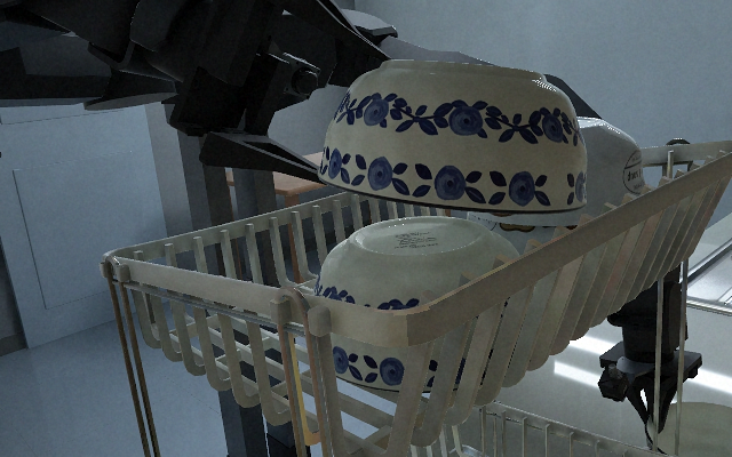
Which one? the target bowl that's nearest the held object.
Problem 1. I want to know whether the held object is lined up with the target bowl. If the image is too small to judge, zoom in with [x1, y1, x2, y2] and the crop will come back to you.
[260, 40, 630, 410]
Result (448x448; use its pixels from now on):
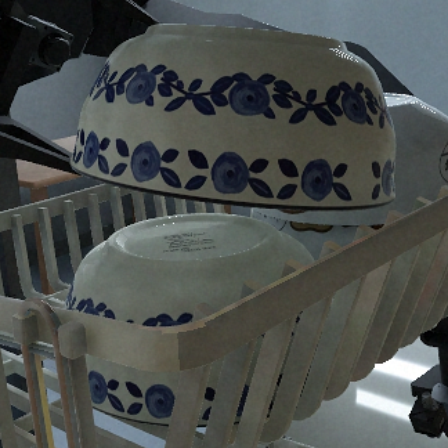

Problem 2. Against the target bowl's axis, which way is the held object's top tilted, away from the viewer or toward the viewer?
away

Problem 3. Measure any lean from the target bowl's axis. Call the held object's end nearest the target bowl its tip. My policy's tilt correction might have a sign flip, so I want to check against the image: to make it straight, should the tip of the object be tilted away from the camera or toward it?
The tip should be tilted away from the camera.

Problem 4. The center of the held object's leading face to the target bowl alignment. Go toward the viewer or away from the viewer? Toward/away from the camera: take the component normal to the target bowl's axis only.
away
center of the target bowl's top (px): x=191, y=234
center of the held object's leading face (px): x=228, y=178
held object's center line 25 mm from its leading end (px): x=234, y=127
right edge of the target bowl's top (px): x=279, y=230
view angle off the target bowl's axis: 74 deg
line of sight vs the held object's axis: 82 deg
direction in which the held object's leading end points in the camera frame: [-0.09, 0.97, 0.21]
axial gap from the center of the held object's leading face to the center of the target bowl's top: 33 mm
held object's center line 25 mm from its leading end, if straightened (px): x=226, y=127
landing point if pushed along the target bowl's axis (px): x=231, y=243
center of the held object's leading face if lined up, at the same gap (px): x=187, y=173
